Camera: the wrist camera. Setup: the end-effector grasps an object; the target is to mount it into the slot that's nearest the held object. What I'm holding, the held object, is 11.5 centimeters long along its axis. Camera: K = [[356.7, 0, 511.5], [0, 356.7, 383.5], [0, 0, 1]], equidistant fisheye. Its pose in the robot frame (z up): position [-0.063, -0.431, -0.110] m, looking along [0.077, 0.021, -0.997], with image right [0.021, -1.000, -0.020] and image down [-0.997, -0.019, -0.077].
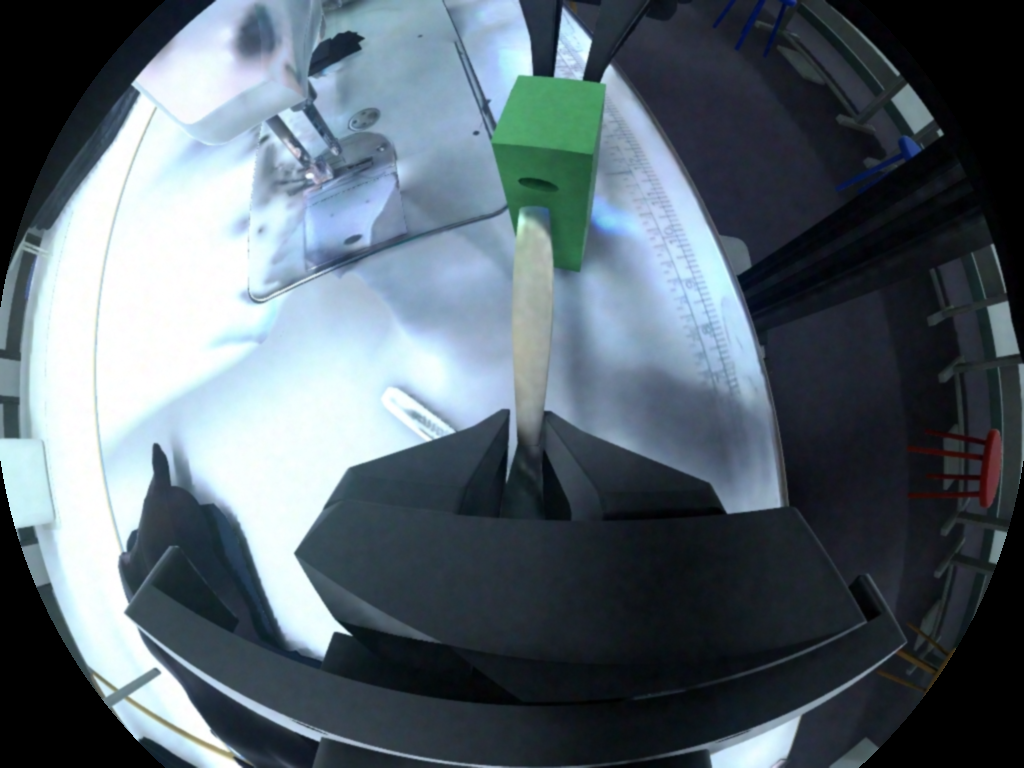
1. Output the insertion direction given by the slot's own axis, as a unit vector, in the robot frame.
[0.98, -0.22, 0.00]
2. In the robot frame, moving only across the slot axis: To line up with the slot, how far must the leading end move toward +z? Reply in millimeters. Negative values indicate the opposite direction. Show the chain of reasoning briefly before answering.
Move to the right ≈ -0.9 mm, along [-0.22, -0.97, -0.10]
Move away from the viewer ≈ -7.3 mm, along [0.02, 0.10, -0.99]
z: -0.9 × -0.1 + -7.3 × -0.99 = 7.3 mm
Answer: 7.3
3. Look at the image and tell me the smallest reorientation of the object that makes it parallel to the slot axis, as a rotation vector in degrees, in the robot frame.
[0, 0, -12]
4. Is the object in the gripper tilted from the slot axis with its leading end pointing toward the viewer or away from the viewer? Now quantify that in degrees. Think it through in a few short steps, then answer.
If it were straight, the object would be seen about 58° from end-on
It's seen about 58° from end-on
Its rear end leans 58 - 58 = 0°
Answer: 0°
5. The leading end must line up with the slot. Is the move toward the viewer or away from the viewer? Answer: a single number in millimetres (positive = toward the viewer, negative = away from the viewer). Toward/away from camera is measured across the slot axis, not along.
7.3
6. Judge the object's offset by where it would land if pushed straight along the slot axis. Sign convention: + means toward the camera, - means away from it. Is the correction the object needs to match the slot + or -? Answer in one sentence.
The correction is +.
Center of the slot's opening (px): (538, 184)
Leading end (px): (534, 209)
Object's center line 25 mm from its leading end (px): (533, 276)
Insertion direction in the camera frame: [0.24, -0.97, 0.07]
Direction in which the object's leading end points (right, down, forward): [0.03, -1.00, 0.07]
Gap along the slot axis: 5.3 mm
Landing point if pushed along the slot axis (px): (537, 197)
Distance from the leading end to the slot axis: 7.4 mm
